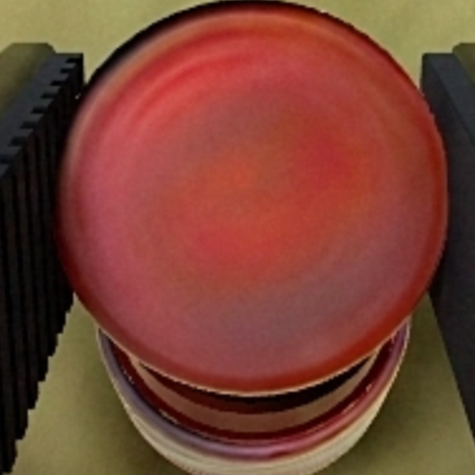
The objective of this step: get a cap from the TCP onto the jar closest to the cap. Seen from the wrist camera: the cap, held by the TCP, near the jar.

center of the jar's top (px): [252, 266]
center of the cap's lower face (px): [251, 209]
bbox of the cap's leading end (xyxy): [69, 33, 435, 395]
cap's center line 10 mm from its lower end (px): [249, 191]
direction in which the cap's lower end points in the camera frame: [0.02, 0.18, 0.98]
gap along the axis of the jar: 0.55 cm
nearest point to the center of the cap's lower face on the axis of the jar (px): [252, 247]
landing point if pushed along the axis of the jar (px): [251, 229]
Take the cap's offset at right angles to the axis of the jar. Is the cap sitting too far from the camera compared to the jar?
Yes
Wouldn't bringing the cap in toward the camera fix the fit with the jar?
Yes
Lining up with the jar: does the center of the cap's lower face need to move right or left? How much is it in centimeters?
right, 0.01 cm
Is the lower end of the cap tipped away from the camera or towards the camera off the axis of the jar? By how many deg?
away, 13°
